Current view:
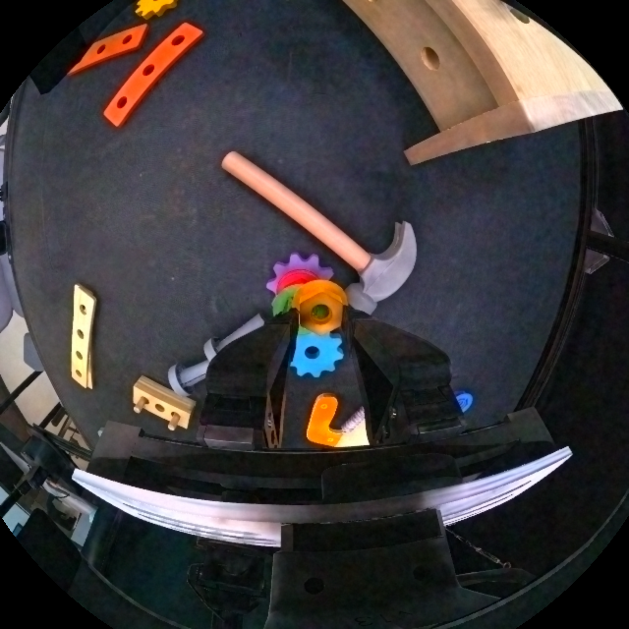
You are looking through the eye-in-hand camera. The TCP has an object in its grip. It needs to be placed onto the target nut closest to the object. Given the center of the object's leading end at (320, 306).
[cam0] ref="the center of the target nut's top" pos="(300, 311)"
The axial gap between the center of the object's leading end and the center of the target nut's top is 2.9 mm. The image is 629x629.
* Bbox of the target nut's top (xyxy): [272, 284, 328, 335]
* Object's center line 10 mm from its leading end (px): (320, 313)
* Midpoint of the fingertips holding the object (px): (320, 310)
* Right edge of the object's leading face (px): (348, 305)
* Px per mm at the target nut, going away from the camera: 1.5
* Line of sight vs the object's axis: 23 degrees
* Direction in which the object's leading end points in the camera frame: [-0.03, -0.41, 0.91]
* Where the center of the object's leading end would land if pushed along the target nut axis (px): (319, 304)
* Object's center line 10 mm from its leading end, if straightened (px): (320, 313)
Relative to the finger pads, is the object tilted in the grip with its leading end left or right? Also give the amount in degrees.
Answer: 0 degrees
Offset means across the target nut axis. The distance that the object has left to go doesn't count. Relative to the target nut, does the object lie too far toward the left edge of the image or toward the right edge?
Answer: It lies too far toward the right edge.
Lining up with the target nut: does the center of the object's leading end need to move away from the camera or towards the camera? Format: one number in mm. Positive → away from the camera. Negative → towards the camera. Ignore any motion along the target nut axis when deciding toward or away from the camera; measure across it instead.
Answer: +4.2
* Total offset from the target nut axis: 13.0 mm
